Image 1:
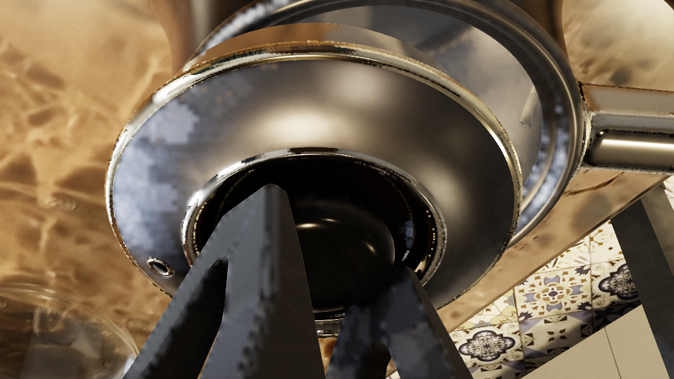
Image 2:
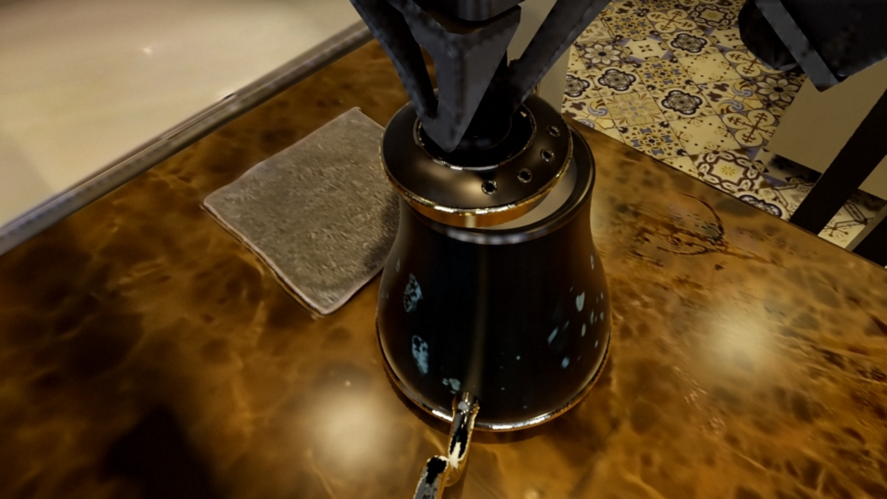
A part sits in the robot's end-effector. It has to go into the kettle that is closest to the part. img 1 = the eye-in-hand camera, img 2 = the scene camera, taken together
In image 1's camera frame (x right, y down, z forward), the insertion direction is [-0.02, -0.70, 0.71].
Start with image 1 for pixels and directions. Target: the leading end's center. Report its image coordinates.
(315, 166)

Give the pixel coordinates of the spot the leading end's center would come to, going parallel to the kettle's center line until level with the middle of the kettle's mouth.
(315, 141)

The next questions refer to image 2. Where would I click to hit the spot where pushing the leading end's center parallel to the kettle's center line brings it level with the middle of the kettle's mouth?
(475, 179)

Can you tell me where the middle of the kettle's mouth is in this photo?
(494, 160)

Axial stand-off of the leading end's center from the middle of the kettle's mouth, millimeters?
8 mm

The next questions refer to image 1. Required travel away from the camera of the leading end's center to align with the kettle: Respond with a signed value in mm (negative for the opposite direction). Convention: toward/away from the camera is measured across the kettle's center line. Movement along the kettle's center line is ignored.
+8

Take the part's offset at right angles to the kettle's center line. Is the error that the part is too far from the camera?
No

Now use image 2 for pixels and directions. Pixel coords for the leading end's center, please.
(474, 166)

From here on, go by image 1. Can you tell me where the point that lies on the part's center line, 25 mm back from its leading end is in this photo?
(314, 259)

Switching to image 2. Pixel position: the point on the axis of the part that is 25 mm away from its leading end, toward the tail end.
(474, 120)

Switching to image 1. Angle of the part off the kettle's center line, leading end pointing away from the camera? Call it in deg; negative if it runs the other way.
0

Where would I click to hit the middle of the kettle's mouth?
(373, 166)

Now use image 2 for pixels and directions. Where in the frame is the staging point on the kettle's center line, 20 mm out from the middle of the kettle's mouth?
(494, 125)
